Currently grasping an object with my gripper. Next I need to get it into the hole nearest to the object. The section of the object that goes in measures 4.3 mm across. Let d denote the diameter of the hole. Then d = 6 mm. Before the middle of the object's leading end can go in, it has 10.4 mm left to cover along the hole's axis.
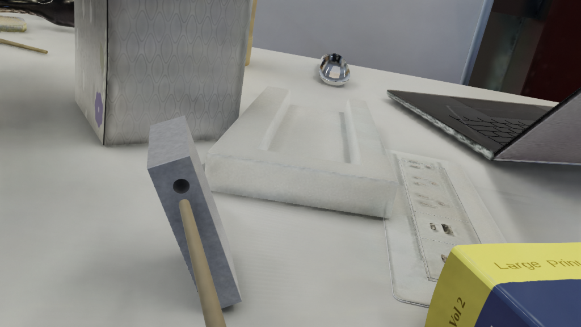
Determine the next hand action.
Tilt the object's rear end 5° left and 5° to the near side, pivoting on its leading end. Move the object 1.6 mm to the near side. Then push it straight in.
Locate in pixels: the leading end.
[184, 203]
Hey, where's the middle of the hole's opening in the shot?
[181, 186]
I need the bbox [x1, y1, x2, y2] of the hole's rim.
[172, 178, 189, 193]
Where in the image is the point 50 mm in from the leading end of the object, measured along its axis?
[211, 307]
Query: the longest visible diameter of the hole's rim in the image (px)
17 px
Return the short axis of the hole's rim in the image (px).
15 px
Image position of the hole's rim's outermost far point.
[181, 193]
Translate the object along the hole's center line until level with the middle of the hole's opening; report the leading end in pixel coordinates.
[182, 190]
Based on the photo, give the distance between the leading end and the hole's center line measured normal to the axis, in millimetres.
1.6 mm
